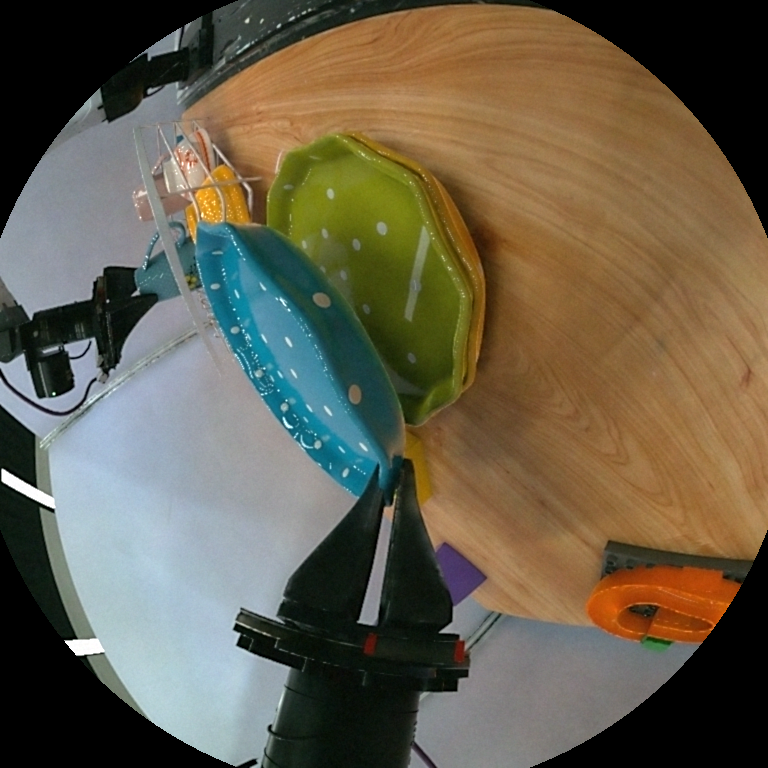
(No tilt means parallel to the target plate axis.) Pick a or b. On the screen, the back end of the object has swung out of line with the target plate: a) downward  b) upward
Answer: a

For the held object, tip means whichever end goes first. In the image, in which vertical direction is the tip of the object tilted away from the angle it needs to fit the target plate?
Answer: Up

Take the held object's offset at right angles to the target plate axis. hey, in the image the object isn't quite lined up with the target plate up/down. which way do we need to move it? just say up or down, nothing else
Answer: up

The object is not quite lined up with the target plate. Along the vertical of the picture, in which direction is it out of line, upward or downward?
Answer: Downward

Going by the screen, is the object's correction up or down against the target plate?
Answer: The correction is up on the screen.

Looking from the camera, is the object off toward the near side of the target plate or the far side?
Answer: Far side
